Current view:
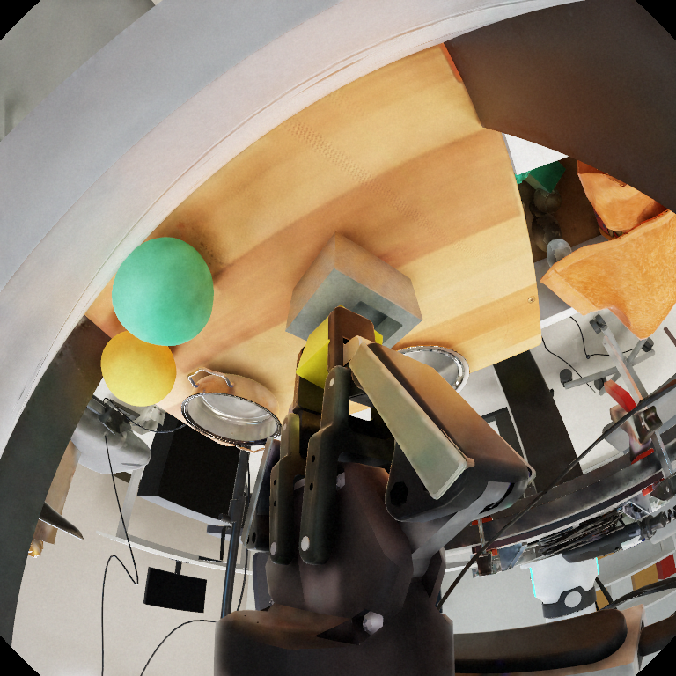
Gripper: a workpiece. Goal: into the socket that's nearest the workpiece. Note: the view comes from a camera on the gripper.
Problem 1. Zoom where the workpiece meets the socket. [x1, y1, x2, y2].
[200, 230, 420, 450]
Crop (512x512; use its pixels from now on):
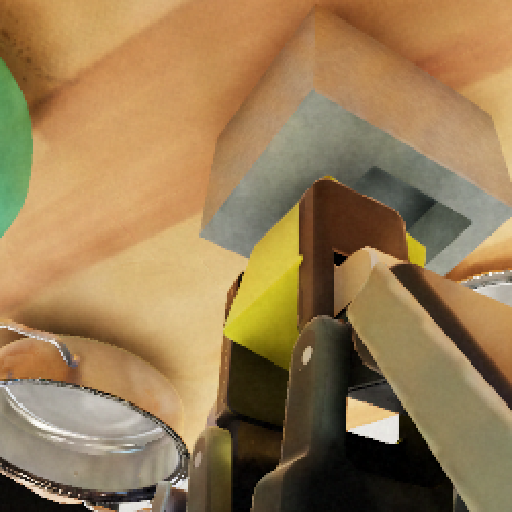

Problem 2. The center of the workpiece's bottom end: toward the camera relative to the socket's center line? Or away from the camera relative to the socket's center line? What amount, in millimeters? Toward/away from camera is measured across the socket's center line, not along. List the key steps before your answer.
Leading end at (338, 246), socket at (385, 233)
Gap along the axis ≈ 8.2 mm
Pushed straight in, it lands at (337, 222)
Its miss has a component of 13.9 px toward the camera
Scale that way ≈ 3.04 px/mm
Offset = 13.9 / 3.04 = 4.6 mm
Answer: Toward, 4.6 mm

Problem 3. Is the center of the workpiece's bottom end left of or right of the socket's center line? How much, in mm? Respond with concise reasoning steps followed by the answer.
Leading end at (338, 246), socket at (385, 233)
Gap along the axis ≈ 8.2 mm
Pushed straight in, it lands at (337, 222)
Its miss has a component of 47.3 px left
Scale that way ≈ 4.17 px/mm
Offset = 47.3 / 4.17 = 11.3 mm
Answer: Left, 11.3 mm

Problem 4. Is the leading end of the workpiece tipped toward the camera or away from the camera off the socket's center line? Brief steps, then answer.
Leading end at (338, 246)
10 mm back along its center line: (331, 275)
If it were straight, that would be at (338, 278)
The difference has a component of 3.1 px toward the camera
At about 3.11 px/mm, that's 3.1 / 3.11 = 1.0 mm
Its rear end leans asin(1.0 / 10) = 6° that way, so its leading end points away from the camera
Answer: Away

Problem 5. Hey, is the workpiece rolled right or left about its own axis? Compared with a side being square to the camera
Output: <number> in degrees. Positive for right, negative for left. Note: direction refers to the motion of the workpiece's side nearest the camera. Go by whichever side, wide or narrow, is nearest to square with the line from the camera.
29

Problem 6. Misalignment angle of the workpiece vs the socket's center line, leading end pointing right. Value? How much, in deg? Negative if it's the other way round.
9

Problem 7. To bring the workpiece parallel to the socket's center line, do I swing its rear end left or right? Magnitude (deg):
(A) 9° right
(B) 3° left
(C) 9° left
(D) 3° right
A

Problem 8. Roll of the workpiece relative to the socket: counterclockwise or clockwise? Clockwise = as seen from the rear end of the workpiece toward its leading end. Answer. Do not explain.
Clockwise

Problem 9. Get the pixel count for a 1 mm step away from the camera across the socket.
3.0

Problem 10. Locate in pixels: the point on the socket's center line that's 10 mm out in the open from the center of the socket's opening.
(388, 263)

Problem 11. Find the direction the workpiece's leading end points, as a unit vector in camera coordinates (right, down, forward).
[0.16, -0.63, 0.76]

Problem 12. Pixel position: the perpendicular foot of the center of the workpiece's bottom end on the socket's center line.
(387, 258)

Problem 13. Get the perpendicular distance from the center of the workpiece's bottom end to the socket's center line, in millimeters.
12.2 mm
